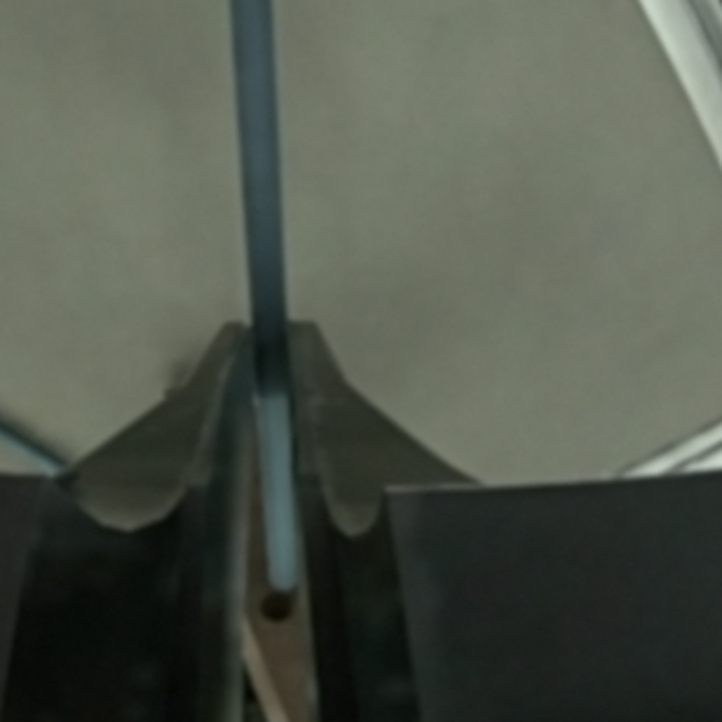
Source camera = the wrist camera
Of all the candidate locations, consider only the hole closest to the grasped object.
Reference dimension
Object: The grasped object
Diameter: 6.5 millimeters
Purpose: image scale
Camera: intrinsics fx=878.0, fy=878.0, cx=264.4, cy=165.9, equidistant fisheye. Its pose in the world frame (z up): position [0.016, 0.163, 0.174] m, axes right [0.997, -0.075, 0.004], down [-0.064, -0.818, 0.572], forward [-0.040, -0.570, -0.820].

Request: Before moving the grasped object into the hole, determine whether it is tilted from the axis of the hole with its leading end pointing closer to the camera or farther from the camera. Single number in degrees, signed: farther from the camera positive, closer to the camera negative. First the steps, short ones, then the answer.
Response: If it were straight, the grasped object would be seen about 28° from end-on
It's seen about 28° from end-on
Its back end leans 28 - 28 = 0°
So: 0
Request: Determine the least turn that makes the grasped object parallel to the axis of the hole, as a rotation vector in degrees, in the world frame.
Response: [0, 0, 0]
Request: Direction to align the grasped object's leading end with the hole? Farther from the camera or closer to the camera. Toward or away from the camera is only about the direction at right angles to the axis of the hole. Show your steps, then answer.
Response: Leading end at x=284, y=579, hole at x=276, y=607
Gap along the axis ≈ 2.9 mm
Pushed straight in, it lands at x=284, y=584
Its miss has a component of 22.0 px farther from the camera
Scale that way ≈ 3.61 px/mm
Offset = 22.0 / 3.61 = 6.1 mm
So: Closer
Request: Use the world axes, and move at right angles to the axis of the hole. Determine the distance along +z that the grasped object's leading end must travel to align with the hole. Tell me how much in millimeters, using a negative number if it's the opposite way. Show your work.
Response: Move right ≈ -2.2 mm, along [1.00, -0.03, -0.04]
Move farther from the camera ≈ -6.1 mm, along [-0.04, 0.00, -1.00]
z: -2.2 × -0.04 + -6.1 × -1.0 = 6.2 mm
So: 6.2
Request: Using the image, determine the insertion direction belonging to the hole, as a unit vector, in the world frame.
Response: [-0.03, -1.00, 0.00]
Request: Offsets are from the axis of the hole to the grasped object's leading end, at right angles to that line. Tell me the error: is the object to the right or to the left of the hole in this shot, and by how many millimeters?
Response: To the right, 2.2 millimeters
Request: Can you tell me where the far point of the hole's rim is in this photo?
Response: x=276, y=592
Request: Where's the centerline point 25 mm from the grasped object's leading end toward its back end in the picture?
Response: x=281, y=526
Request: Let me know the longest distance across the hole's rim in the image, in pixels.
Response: 36
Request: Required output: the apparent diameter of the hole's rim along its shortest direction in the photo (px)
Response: 30
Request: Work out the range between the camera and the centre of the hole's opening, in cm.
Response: 21.5 cm
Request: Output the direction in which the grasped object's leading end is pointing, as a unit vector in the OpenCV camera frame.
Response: [0.04, 0.82, 0.58]
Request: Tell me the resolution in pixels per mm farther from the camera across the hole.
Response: 3.7
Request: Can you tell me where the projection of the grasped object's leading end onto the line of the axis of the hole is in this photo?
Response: x=276, y=602
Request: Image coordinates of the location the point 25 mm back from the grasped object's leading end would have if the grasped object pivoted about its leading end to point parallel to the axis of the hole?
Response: x=281, y=525
